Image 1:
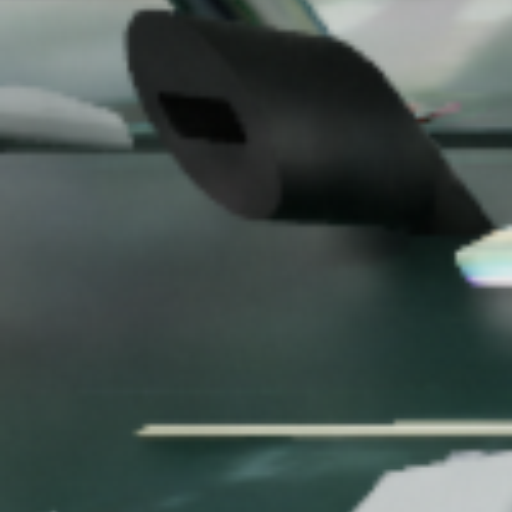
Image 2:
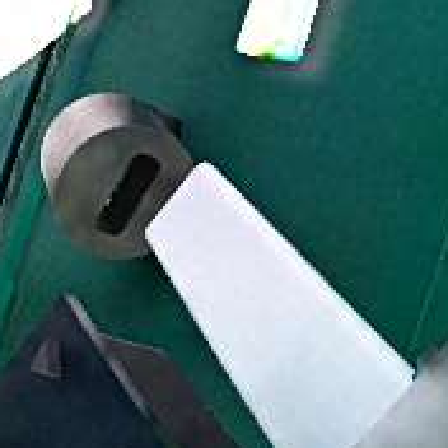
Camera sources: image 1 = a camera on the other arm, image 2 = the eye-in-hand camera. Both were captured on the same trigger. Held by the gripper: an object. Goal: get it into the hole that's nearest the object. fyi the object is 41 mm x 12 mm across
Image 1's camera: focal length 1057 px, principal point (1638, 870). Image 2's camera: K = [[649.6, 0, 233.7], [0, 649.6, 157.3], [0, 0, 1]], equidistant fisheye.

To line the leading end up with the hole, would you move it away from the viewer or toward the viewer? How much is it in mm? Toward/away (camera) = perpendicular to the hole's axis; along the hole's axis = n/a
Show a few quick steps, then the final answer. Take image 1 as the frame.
Image 1: leading end at (86, 120), hole at (202, 118)
Image 2: leading end at (181, 204), hole at (127, 195)
Let g be the gap along the axis, d the offset away from image 1's camera, and s the offset downward in image 1
s ≈ 4.5 mm
In image 1 it looks 28.6 mm out along the axis: 0.9 g + 0.43 d = 28.6
In image 2 it looks 17.7 mm across the axis (right is positive): -0.84 d + 0.55 s = 17.7
Solving: g = 40.4 mm, d = -18.1 mm
Answer: 18.1 mm away
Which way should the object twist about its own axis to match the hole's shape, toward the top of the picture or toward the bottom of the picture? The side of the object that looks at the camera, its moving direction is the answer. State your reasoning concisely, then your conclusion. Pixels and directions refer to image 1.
Across its leading end, its midline runs from (78, 101) to (94, 139)
Matched to the hole, that would run from (77, 100) to (96, 140)
So it's rolled about 8° toward the bottom of the picture
Answer: up
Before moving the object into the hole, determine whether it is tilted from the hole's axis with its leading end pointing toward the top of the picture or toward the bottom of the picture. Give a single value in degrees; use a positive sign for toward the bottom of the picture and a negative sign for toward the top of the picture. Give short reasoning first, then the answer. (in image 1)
Leading end at (86, 120)
10 mm back along its center line: (44, 116)
If it were straight, that would be at (44, 116)
The difference has a component of 0.8 px toward the top of the picture
At about 3.84 px/mm, that's 0.8 / 3.84 = 0.2 mm
Its rear end leans asin(0.2 / 10) = 1° that way, so its leading end points toward the bottom of the picture
Answer: 1
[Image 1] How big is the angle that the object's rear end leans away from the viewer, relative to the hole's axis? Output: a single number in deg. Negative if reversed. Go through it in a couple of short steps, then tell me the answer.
If it were straight, the object would be seen about 67° from end-on
It's seen about 65° from end-on
Its rear end leans 67 - 65 = 2° toward the viewer, so its leading end points away from the viewer
Answer: -2
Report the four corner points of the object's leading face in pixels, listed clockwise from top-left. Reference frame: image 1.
(35, 86), (122, 115), (137, 154), (52, 125)
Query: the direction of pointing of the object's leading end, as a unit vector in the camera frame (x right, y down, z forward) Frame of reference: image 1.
[0.26, -0.44, 0.86]
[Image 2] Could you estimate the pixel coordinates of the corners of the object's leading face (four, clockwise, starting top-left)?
(202, 158), (222, 173), (162, 248), (141, 235)
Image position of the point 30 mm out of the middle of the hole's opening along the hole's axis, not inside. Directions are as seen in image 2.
(144, 225)
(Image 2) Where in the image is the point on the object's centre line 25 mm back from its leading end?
(202, 231)
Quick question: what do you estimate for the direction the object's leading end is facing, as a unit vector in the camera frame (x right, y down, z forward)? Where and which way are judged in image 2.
[-0.38, -0.35, 0.86]
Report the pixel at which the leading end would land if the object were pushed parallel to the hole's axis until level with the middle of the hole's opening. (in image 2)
(154, 166)
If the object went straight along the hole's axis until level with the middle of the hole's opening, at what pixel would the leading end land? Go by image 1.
(240, 135)
